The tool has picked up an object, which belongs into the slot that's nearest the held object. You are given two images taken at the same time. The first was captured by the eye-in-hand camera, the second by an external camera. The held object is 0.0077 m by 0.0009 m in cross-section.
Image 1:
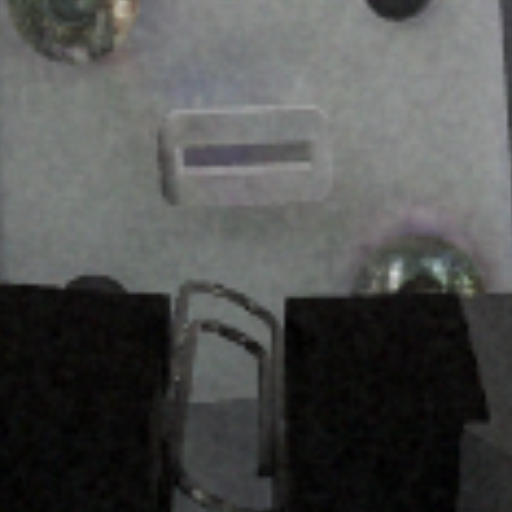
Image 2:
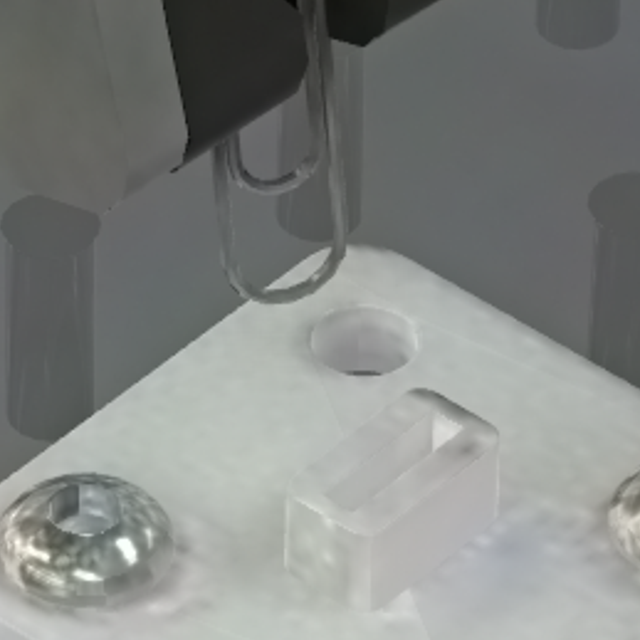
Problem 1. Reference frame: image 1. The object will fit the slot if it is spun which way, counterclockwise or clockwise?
counterclockwise
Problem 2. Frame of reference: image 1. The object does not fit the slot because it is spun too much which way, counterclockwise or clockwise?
clockwise
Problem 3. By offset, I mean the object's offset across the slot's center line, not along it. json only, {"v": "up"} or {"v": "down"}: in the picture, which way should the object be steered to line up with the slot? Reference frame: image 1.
{"v": "up"}
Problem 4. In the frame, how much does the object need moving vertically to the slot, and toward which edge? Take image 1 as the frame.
9.1 mm, toward the top edge
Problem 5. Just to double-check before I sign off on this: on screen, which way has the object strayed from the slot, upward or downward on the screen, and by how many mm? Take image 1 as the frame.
Downward, 9.1 mm
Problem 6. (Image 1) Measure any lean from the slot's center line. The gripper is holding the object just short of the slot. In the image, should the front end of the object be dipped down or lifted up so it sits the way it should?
down
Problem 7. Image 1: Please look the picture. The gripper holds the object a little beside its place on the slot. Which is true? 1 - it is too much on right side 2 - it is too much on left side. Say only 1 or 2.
2
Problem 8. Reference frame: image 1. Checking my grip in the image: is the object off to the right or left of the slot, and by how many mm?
Left, 0.7 mm
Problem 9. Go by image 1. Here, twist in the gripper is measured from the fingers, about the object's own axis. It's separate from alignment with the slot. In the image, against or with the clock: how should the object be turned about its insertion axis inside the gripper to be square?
against the clock
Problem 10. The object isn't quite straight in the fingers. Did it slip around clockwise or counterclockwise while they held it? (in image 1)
It slipped around clockwise, 25 degrees.
